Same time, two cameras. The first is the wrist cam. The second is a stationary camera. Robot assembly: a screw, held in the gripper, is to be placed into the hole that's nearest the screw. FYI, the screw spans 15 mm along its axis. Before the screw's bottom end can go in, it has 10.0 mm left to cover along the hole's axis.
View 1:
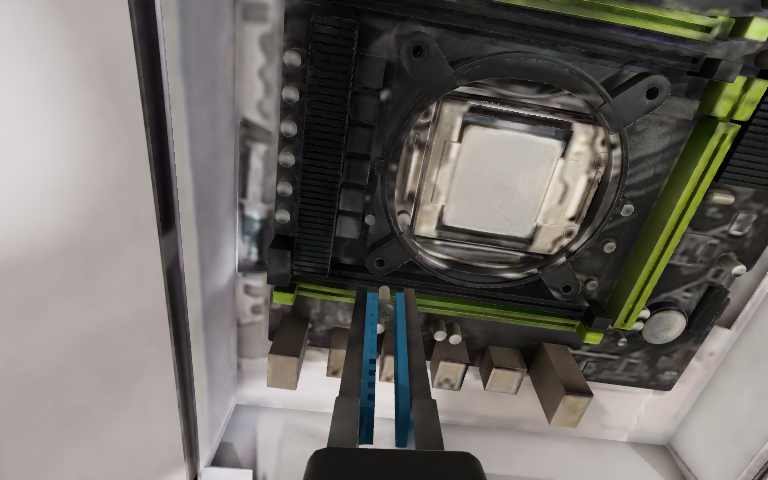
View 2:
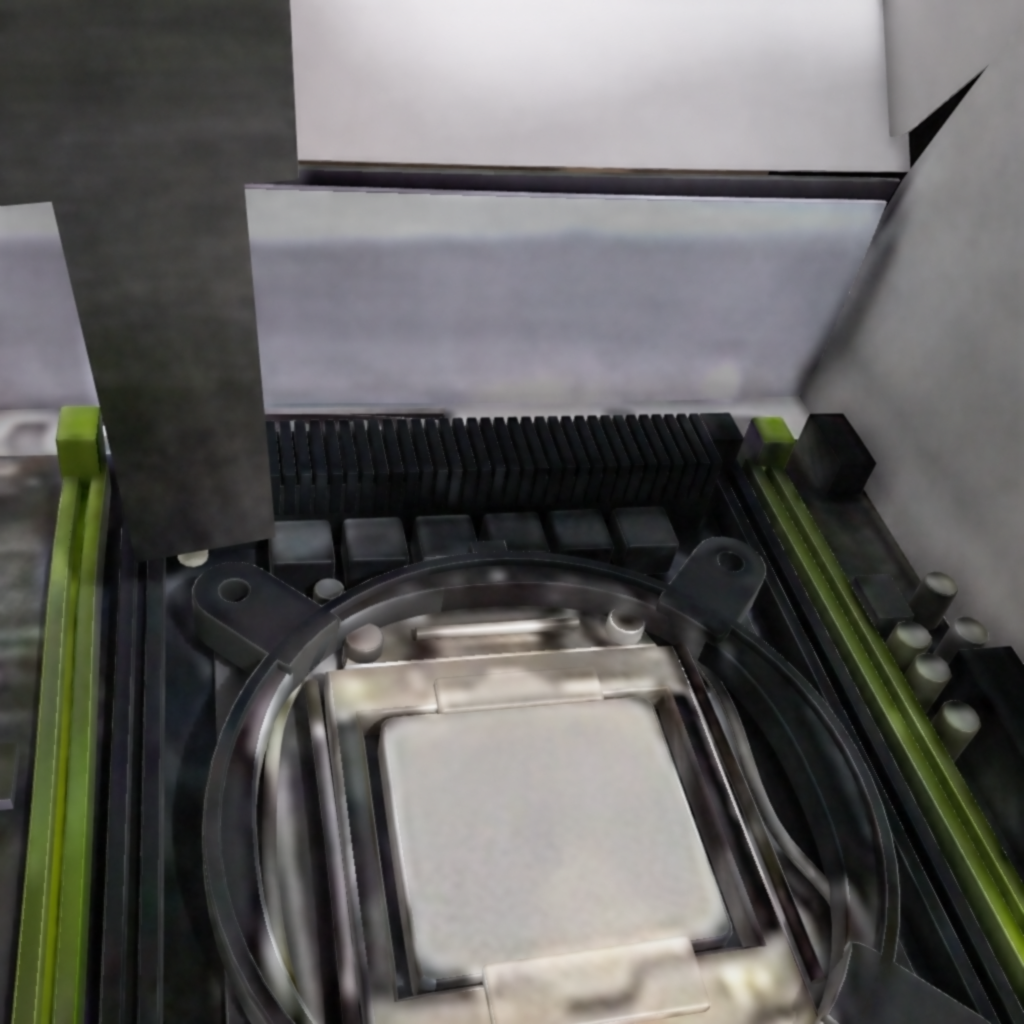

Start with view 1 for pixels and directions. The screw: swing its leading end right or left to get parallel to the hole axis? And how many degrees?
1 deg right
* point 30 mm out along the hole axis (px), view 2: [231, 431]
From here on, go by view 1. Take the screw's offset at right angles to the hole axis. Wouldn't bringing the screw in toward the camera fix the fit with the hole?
Yes
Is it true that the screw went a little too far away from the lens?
Yes
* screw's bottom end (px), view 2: [193, 557]
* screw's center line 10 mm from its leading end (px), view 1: [384, 304]
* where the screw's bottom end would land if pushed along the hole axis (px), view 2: [195, 606]
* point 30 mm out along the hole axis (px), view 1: [379, 308]
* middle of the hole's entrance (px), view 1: [380, 263]
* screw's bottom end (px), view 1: [384, 289]
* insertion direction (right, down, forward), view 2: [-0.16, 0.72, 0.68]
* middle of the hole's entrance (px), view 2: [234, 590]
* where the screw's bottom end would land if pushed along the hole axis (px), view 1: [384, 275]
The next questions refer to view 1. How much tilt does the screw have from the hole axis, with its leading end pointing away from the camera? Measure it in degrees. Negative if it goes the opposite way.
0
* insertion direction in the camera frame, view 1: [0.00, -0.46, 0.89]
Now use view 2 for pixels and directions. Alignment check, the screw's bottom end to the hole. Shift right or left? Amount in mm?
5 mm right
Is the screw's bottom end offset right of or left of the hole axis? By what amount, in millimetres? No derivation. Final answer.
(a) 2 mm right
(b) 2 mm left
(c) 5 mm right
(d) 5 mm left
d
